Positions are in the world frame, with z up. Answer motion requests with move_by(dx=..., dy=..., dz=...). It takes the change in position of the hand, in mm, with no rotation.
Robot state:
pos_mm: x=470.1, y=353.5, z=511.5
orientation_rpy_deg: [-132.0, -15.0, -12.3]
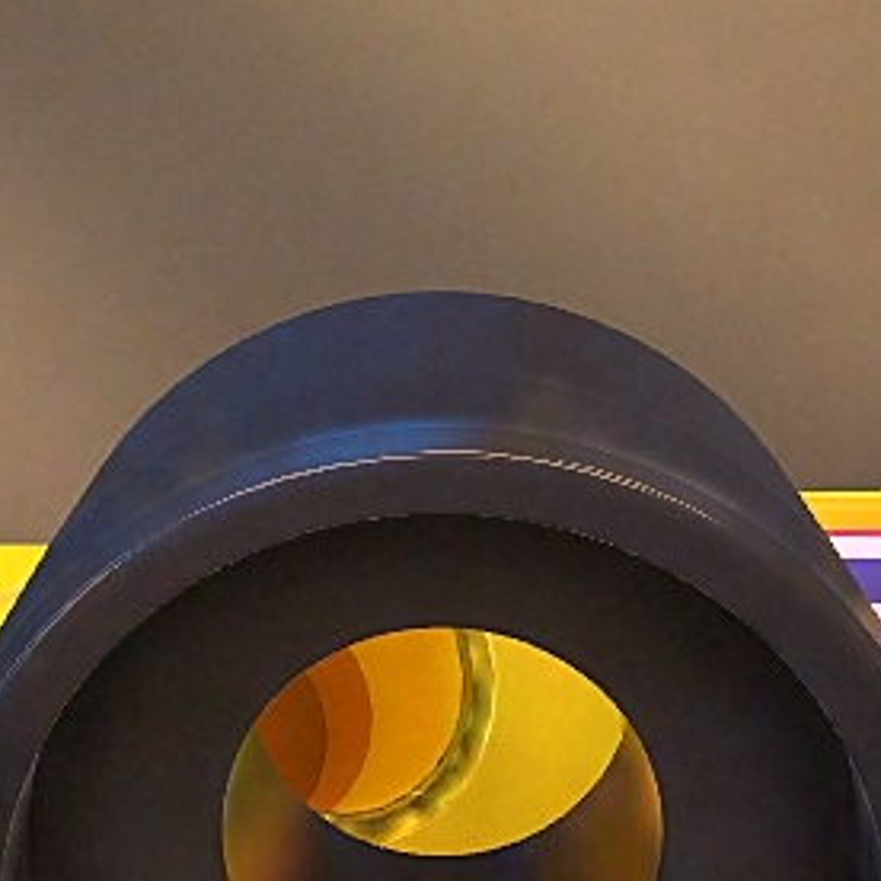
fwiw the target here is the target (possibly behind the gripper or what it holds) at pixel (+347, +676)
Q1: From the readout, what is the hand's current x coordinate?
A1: 470.1 mm
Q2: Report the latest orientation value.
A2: [-132.0, -15.0, -12.3]
